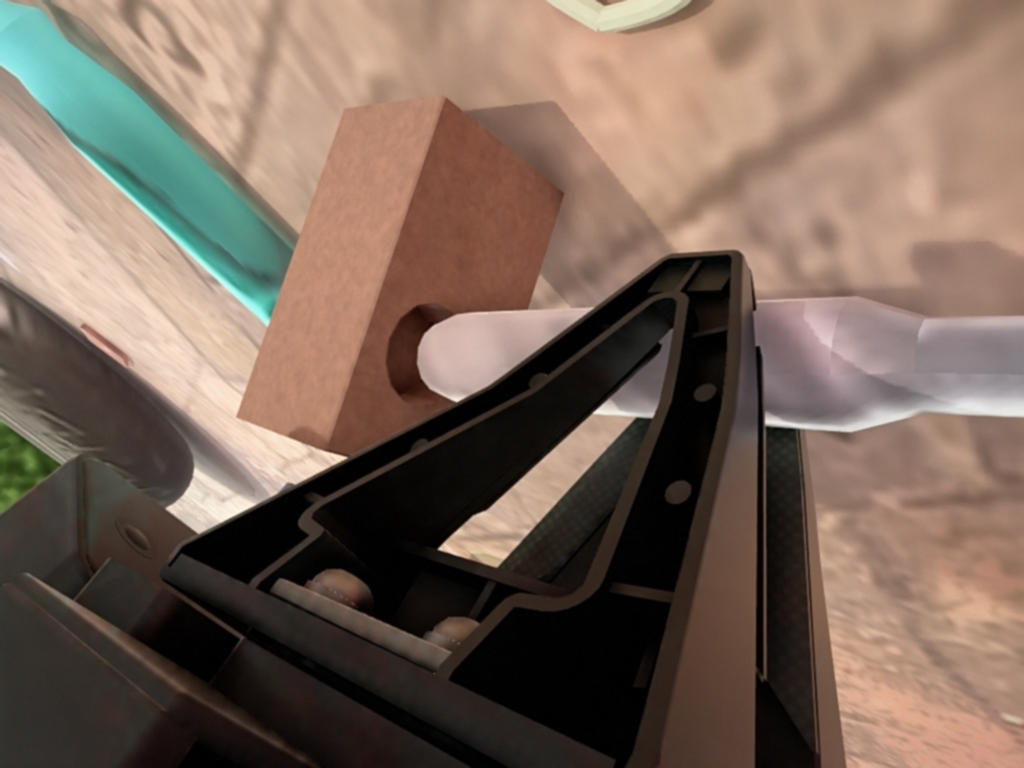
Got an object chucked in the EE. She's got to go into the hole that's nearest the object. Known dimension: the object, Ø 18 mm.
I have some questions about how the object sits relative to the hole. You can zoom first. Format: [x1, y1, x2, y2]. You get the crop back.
[340, 270, 510, 440]
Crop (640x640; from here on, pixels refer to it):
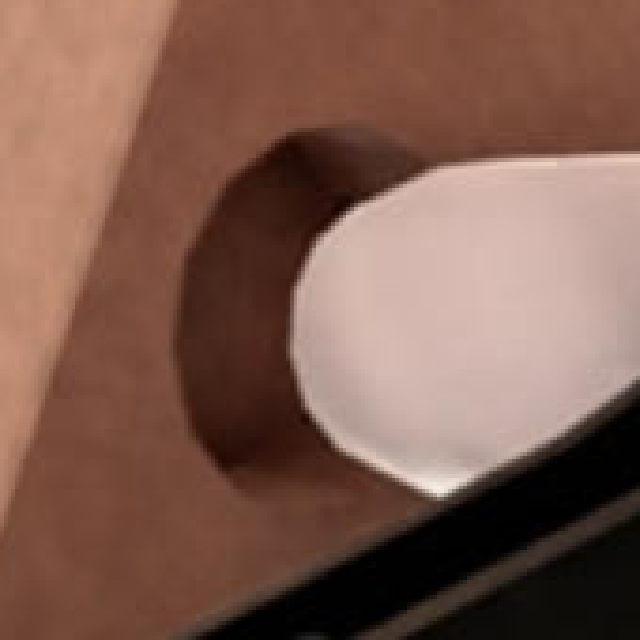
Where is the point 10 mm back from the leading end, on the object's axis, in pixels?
(524, 334)
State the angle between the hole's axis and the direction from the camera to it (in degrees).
42°
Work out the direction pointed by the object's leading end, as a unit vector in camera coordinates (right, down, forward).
[-0.75, -0.03, 0.66]
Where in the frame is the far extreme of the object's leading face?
(486, 352)
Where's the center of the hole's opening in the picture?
(329, 319)
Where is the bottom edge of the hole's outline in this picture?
(290, 513)
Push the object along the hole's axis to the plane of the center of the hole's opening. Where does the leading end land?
(322, 319)
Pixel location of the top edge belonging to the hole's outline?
(368, 126)
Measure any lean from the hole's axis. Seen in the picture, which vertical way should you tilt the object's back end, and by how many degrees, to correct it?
Down, 7°
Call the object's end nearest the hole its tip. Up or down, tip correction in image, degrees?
Up 7°
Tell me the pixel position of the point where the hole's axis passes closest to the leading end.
(396, 333)
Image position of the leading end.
(389, 332)
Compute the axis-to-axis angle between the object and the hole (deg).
7°
